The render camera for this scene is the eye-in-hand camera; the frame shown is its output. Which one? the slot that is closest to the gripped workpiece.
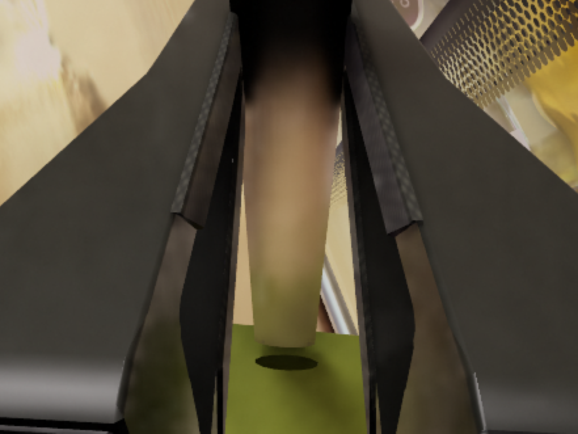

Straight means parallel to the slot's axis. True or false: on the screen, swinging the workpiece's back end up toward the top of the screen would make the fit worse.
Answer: True
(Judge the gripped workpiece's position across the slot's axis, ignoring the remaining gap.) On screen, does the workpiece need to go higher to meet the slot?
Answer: No
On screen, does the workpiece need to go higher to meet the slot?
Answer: No
